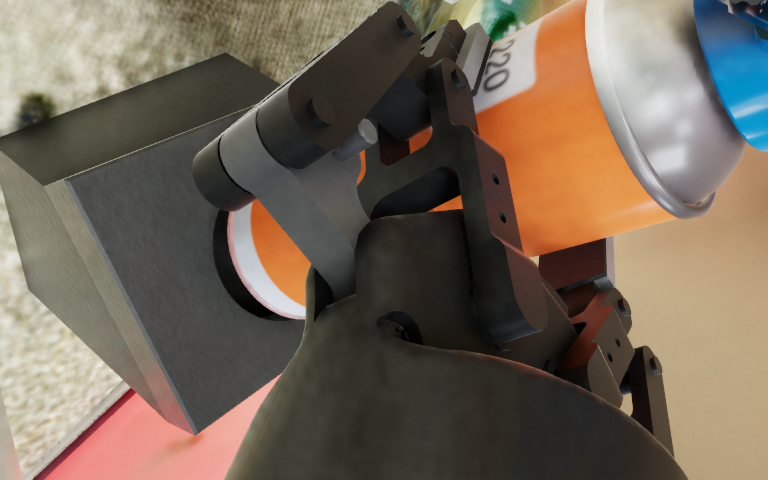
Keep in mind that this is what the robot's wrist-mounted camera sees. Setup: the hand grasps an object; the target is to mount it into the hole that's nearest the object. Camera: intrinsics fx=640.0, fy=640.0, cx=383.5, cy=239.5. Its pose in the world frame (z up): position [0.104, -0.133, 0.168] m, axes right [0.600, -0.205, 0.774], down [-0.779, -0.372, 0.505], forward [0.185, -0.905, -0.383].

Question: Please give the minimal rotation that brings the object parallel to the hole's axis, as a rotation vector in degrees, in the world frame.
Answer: [4, -11, 7]
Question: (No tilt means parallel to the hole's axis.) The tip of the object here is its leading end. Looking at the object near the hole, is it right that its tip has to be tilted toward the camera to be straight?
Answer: No
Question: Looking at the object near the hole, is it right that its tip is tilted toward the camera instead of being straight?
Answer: Yes
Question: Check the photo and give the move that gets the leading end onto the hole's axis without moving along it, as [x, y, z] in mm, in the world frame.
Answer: [-0.1, 0.0, 0.0]
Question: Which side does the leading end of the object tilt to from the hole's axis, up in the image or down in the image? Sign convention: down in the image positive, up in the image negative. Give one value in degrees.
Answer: 12.7
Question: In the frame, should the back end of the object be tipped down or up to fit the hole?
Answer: down
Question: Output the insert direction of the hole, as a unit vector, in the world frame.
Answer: [-0.27, -0.56, -0.78]
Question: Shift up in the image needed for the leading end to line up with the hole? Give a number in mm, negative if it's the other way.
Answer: -0.1
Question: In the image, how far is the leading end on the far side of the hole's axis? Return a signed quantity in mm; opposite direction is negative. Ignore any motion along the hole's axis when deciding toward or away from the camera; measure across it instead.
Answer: 0.0
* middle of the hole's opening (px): (284, 244)
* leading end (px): (294, 243)
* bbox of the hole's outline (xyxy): [212, 167, 345, 321]
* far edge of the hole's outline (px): (345, 241)
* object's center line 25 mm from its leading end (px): (331, 228)
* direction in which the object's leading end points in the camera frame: [-0.69, 0.25, 0.68]
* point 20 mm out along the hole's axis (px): (310, 243)
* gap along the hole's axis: 7.8 mm
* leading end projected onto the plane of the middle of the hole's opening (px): (284, 243)
